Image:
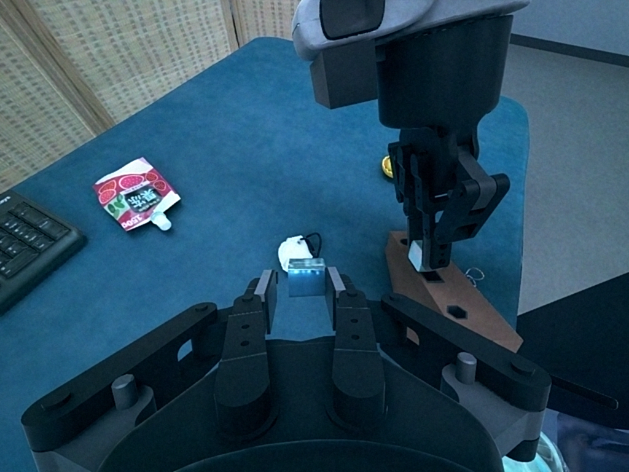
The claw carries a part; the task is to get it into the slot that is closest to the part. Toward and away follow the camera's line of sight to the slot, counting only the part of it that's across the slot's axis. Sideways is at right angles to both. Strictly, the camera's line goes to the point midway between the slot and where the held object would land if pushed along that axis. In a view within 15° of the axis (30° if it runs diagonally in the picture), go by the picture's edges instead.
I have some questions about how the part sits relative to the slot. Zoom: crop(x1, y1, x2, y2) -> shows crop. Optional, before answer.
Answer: crop(360, 230, 460, 330)
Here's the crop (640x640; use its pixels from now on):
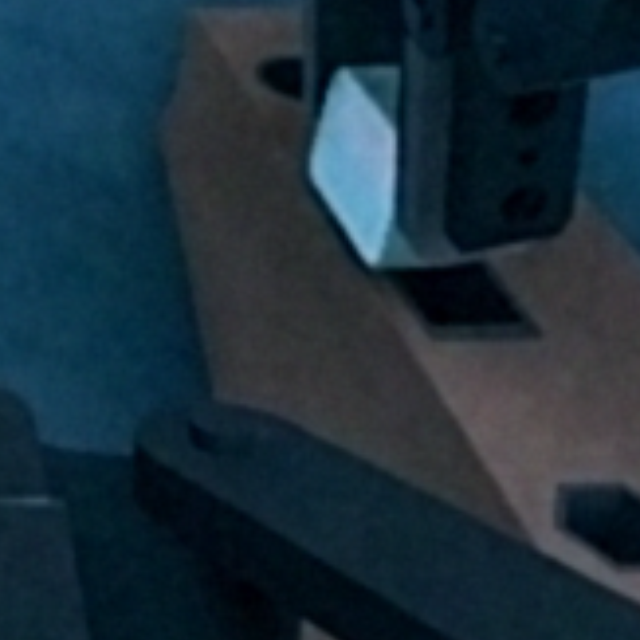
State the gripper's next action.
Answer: Shift the part 9.8 mm right. Then push it straight in.
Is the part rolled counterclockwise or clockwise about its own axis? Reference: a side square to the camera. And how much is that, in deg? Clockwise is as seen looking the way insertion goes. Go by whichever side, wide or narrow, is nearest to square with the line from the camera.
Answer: counterclockwise, 31°
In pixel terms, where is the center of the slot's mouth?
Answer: (430, 259)
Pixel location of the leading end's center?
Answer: (369, 218)
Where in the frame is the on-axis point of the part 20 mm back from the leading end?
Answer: (397, 110)
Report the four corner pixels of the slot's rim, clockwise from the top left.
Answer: (346, 201), (431, 199), (525, 323), (430, 325)
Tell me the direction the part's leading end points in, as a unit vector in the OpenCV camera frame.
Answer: [0.00, 0.86, 0.52]
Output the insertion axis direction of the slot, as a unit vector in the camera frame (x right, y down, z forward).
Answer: [0.00, 0.87, 0.49]
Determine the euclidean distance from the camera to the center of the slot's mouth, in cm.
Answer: 26.9 cm
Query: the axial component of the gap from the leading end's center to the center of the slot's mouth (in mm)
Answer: 3.6 mm
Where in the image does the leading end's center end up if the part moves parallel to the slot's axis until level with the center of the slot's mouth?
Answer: (364, 237)
